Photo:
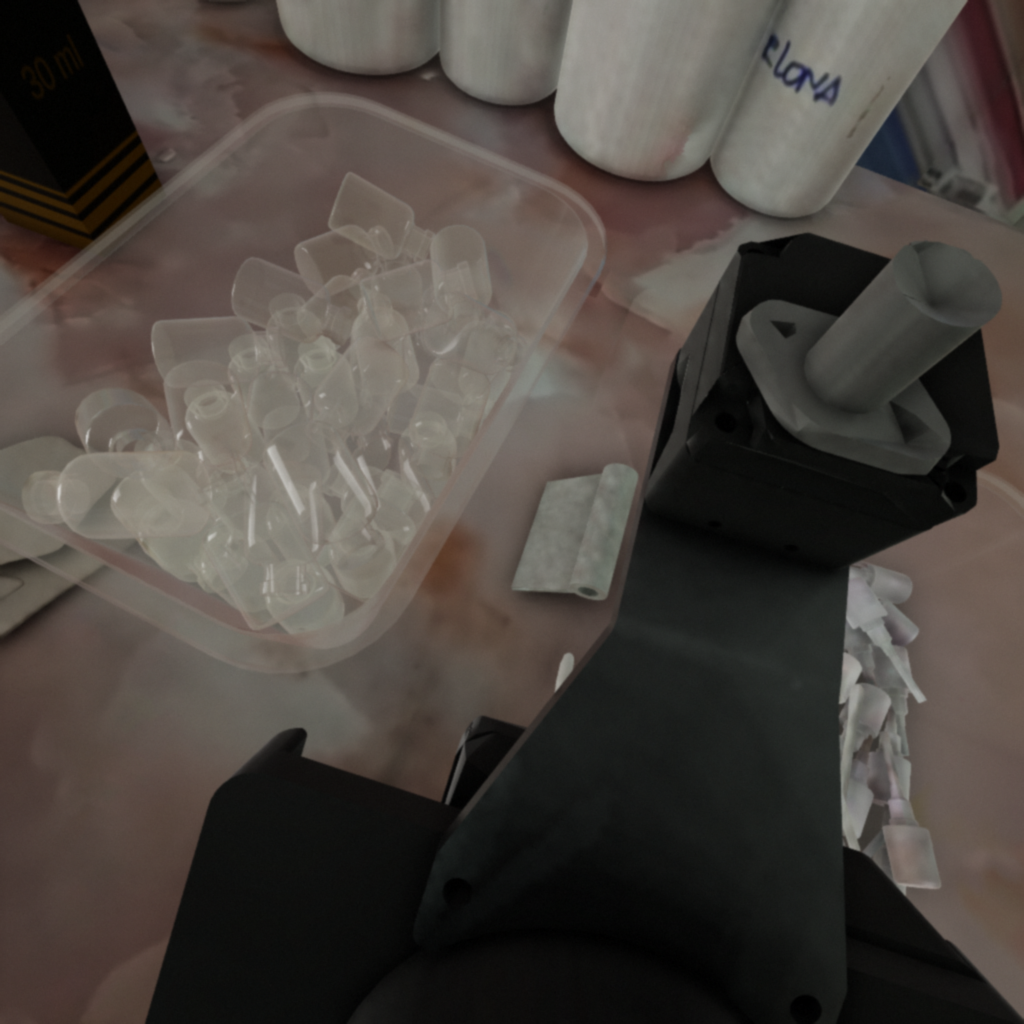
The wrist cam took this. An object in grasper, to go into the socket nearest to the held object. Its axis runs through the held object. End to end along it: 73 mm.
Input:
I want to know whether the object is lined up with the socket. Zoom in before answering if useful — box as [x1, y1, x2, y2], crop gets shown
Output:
[520, 570, 660, 710]
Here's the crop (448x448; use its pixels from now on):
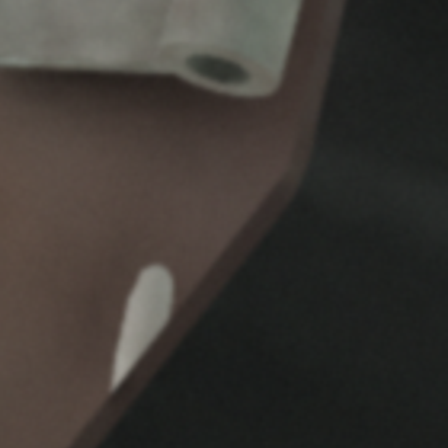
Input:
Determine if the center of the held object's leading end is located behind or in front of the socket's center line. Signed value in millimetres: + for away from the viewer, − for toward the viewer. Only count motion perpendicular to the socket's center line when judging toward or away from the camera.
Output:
-0.1
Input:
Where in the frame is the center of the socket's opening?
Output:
[217, 69]
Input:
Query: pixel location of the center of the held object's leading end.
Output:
[160, 266]
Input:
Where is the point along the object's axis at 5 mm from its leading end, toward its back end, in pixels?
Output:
[146, 317]
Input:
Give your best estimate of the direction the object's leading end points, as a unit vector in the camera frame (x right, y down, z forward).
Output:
[0.29, -0.91, 0.30]
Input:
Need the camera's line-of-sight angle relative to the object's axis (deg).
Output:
84.0°
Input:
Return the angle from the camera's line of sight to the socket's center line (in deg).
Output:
69.3°
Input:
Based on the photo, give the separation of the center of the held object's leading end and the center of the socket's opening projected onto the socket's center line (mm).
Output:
21.4 mm
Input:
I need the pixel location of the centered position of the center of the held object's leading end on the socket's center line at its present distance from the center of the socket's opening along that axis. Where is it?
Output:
[162, 267]
